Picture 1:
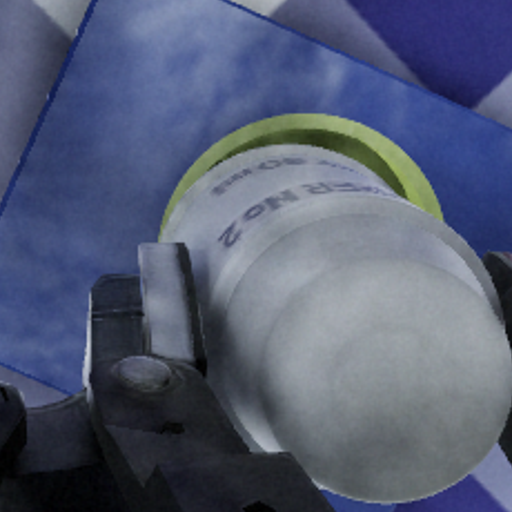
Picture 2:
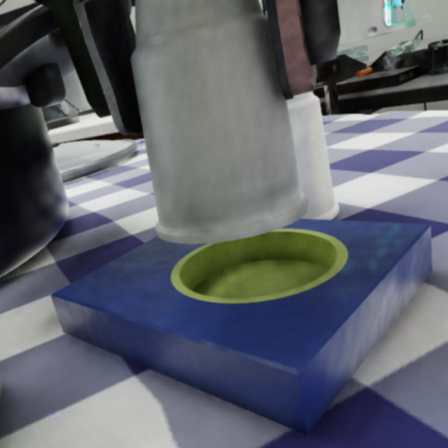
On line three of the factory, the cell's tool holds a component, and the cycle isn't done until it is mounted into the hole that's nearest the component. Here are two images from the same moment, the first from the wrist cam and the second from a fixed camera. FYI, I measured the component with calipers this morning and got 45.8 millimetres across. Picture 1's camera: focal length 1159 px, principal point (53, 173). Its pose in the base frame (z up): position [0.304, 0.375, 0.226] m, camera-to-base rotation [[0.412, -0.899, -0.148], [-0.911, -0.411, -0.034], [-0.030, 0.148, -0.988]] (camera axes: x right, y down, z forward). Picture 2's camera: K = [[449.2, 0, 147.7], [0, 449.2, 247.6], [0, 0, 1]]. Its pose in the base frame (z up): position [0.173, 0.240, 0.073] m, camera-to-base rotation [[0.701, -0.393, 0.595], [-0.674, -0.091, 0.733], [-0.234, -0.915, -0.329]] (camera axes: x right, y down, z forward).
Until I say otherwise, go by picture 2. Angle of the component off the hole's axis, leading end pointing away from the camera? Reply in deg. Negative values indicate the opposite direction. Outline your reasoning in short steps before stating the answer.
If it were straight, the component would be seen about 72° from end-on
It's seen about 76° from end-on
Its tail end leans 76 - 72 = 4° away from the camera, so its leading end points toward the camera
=> -4
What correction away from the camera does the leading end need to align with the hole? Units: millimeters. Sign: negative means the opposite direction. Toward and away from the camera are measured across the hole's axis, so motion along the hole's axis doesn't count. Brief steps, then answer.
Picture 2: leading end at (230, 218), hole at (254, 260)
Picture 1: leading end at (287, 276), hole at (301, 256)
Let g be the gap along the axis, d the offset away from picture 2's camera, and s the offset to the right in picture 2
s ≈ -5.0 mm
In picture 2 it looks 13.7 mm out along the axis: 0.92 g + 0.4 d + 0.01 s = 13.7
In picture 1 it looks 1.1 mm out along the axis: 0.28 g - 0.86 d + 0.42 s = 1.1
Solving: g = 14.5 mm, d = 1.0 mm
=> -1.0
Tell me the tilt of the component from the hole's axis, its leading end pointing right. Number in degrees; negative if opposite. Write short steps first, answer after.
Leading end at (230, 218)
50 mm back along its center line: (200, 44)
If it were straight, that would be at (197, 43)
The difference has a component of 2.3 px right
At about 3.78 px/mm, that's 2.3 / 3.78 = 0.6 mm
Its tail end leans asin(0.6 / 50) = 1° that way, so its leading end points left
=> -1
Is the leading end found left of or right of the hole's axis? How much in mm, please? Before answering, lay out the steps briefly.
Leading end at (230, 218), hole at (254, 260)
Gap along the axis ≈ 14.5 mm
Pushed straight in, it lands at (238, 261)
Its miss has a component of 16.2 px left
Scale that way ≈ 3.27 px/mm
Offset = 16.2 / 3.27 = 5.0 mm
=> Left, 5.0 mm
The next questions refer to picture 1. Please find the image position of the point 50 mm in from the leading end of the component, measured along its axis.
(352, 344)
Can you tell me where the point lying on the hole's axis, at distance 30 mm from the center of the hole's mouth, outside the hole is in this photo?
(335, 298)
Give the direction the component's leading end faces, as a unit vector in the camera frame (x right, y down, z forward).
[0.03, -0.09, 1.00]
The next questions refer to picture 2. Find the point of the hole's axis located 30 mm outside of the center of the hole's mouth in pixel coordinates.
(238, 166)
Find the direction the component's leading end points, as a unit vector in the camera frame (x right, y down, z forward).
[0.21, 0.94, 0.28]
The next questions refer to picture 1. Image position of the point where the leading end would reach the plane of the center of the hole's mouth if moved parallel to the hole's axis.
(274, 257)
